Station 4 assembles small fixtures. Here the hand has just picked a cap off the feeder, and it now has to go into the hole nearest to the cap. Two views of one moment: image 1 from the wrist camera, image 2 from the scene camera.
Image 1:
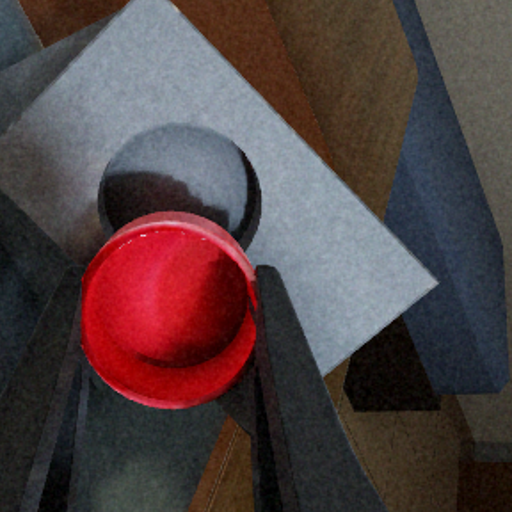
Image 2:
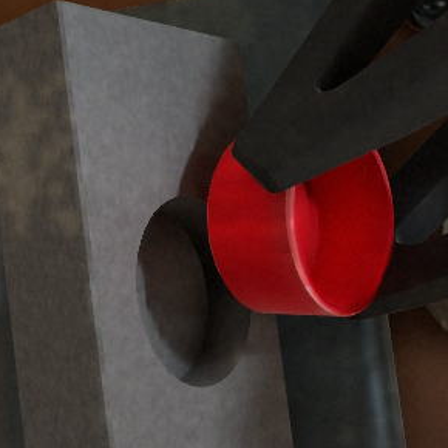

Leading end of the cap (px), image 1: (172, 291)
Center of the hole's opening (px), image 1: (178, 204)
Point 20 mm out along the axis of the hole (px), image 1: (177, 232)
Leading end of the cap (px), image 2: (260, 222)
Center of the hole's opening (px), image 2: (197, 290)
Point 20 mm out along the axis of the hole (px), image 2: (310, 278)
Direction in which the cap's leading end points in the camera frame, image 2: [-0.63, 0.05, 0.78]
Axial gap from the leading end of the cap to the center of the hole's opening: 0.63 cm
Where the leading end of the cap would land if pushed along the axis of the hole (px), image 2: (228, 227)
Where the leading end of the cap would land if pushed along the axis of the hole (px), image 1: (172, 280)

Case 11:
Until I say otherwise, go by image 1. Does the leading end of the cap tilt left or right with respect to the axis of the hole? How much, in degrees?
Right, 1 degree

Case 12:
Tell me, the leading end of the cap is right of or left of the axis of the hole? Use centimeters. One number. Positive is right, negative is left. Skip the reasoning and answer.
-0.06

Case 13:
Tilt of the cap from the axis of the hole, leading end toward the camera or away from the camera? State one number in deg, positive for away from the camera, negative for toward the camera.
6

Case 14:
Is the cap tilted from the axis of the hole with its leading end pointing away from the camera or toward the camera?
Away

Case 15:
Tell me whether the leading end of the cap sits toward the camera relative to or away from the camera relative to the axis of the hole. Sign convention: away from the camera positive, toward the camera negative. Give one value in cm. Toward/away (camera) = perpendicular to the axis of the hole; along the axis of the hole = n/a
1.53

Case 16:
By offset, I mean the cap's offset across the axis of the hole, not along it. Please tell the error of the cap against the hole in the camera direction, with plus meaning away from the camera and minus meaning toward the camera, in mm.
+15.3 mm
